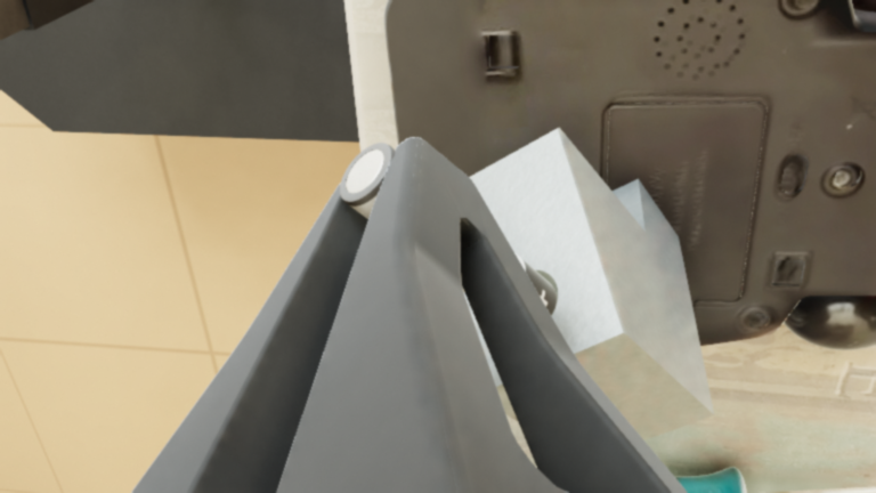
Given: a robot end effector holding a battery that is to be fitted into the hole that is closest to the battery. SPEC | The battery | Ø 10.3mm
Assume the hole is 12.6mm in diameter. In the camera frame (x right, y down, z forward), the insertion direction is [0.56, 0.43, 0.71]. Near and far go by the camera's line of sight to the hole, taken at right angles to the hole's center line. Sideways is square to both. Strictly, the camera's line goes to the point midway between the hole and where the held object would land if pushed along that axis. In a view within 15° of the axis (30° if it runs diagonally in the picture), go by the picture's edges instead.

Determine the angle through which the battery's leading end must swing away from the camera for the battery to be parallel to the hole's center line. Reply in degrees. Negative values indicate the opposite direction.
+8.4
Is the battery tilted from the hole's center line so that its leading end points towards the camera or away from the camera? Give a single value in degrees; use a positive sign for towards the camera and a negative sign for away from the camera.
+8.4
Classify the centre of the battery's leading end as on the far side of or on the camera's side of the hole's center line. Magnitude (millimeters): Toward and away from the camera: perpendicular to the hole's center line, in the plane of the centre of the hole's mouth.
8.8 mm to the camera's side
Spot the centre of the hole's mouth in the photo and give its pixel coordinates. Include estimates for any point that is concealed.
(528,299)
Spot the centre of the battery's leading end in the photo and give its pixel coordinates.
(537,310)
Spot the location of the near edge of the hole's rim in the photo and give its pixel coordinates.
(549,317)
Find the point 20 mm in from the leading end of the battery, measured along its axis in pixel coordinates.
(467,254)
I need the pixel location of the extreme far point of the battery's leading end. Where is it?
(521,298)
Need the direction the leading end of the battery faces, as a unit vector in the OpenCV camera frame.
[0.63, 0.50, 0.60]
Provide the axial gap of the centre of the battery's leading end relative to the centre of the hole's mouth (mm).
7.6
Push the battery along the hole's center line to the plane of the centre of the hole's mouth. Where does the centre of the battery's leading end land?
(556,326)
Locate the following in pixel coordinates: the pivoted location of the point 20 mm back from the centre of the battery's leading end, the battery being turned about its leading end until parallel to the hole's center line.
(477,262)
